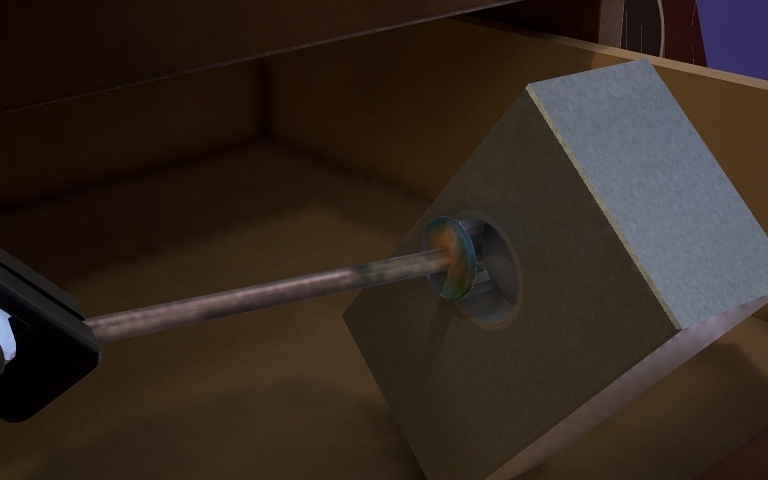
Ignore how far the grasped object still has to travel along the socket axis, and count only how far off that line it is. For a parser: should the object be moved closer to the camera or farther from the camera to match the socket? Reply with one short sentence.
It should be moved closer to the camera.
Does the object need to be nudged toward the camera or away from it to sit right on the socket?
Toward it
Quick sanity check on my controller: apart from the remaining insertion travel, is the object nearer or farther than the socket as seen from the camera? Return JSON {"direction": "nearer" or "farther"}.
{"direction": "farther"}
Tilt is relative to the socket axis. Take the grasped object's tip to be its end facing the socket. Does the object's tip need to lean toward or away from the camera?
It needs to lean away from the camera.
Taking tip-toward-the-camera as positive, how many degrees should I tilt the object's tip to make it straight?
-2 degrees
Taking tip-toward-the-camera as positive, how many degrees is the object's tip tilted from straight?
2 degrees
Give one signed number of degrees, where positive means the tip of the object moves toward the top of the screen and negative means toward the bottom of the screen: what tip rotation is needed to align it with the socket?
5
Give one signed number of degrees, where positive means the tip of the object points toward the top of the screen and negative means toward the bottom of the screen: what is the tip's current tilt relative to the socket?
-5
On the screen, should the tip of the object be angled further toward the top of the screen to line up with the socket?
Yes
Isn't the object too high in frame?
Yes
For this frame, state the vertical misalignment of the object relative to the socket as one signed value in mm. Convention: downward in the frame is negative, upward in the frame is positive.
+4.6 mm
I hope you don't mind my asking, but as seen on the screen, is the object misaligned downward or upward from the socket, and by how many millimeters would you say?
Upward, 4.6 mm
